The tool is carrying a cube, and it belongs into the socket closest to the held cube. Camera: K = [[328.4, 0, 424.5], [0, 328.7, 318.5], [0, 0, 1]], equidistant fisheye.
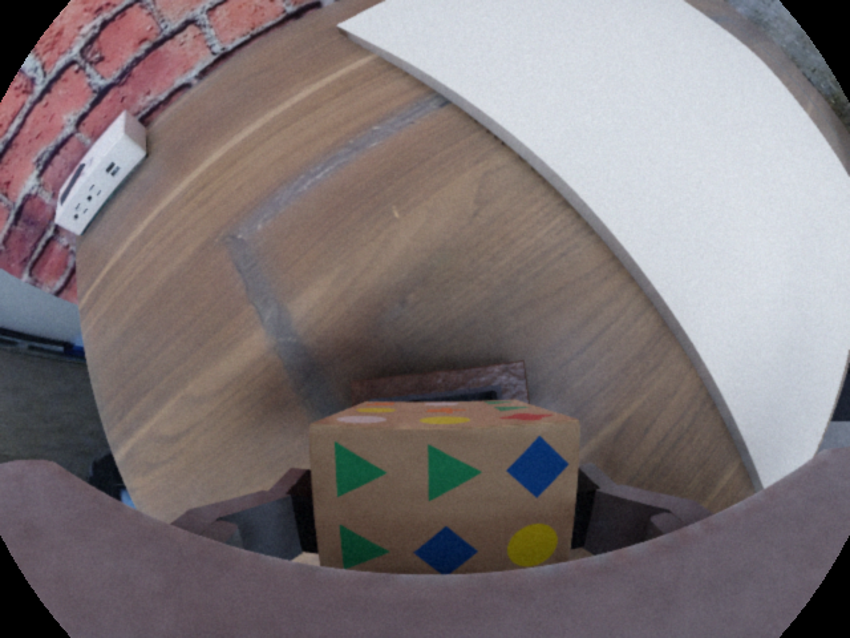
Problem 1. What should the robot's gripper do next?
Swing the cube's back end 2° to the left and 2° toward the top of the picture, pivoting on its leading end. Twist it 6° anticlockwise, as seen from its back end. Move the cube 1.0 mm toward the bottom of the picture. Then push it straight in.
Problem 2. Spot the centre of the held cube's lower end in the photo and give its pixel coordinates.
(441, 475)
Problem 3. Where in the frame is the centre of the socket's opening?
(441, 458)
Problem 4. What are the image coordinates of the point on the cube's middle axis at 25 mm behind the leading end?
(442, 501)
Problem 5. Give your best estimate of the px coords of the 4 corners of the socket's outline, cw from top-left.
(373, 403), (496, 390), (507, 506), (388, 517)
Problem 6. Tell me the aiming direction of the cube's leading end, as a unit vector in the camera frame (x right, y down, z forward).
[0.03, 0.16, 0.99]
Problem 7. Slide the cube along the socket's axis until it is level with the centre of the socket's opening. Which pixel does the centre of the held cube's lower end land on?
(442, 456)
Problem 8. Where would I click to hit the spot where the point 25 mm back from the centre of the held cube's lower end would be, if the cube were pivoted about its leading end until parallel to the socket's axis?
(439, 498)
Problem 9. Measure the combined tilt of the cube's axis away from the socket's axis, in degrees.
3°
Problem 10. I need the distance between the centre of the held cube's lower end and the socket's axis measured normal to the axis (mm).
1.1 mm
